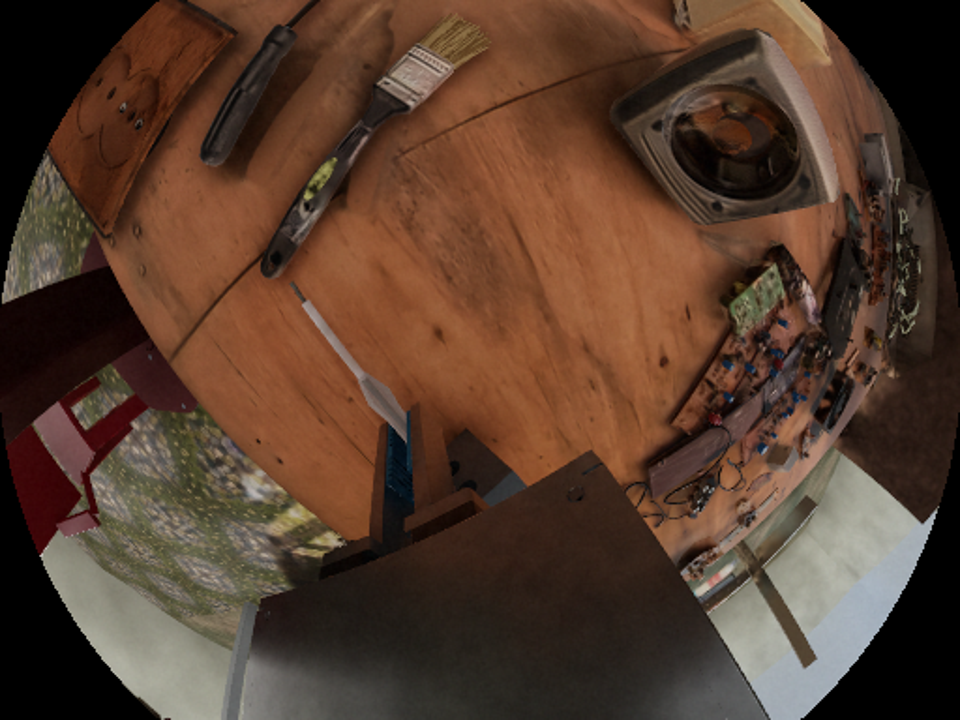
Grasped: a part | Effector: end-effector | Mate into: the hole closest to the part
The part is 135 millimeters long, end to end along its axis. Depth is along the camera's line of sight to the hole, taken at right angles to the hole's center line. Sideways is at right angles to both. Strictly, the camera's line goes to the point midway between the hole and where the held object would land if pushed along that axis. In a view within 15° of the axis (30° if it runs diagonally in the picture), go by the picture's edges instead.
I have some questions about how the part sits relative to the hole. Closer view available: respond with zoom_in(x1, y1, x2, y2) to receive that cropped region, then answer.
zoom_in(350, 390, 540, 580)
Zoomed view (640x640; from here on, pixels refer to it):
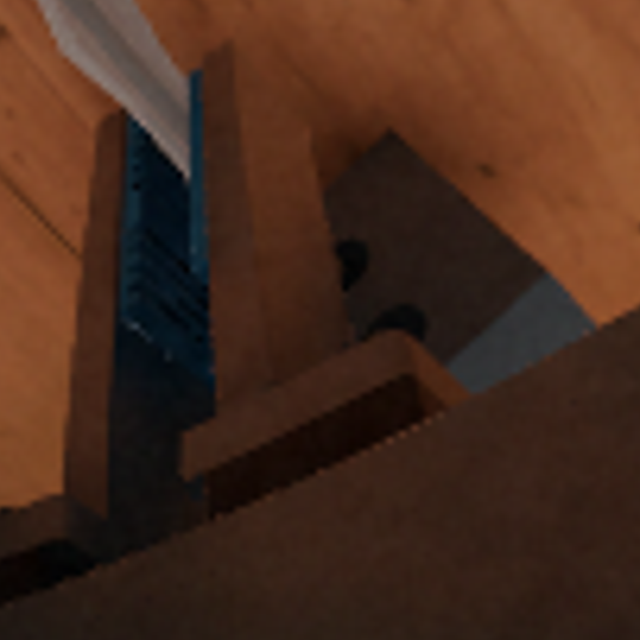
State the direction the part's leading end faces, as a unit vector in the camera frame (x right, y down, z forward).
[0.51, 0.77, 0.39]
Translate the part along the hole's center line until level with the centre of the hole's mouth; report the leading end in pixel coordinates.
(333, 288)
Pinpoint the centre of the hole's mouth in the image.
(340, 267)
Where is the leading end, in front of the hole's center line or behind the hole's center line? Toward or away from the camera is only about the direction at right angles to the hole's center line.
in front
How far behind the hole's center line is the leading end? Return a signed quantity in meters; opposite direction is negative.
-0.003
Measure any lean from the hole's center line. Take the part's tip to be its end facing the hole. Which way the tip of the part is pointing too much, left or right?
It points too much to the left.
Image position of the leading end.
(324, 279)
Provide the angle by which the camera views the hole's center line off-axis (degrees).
54 deg
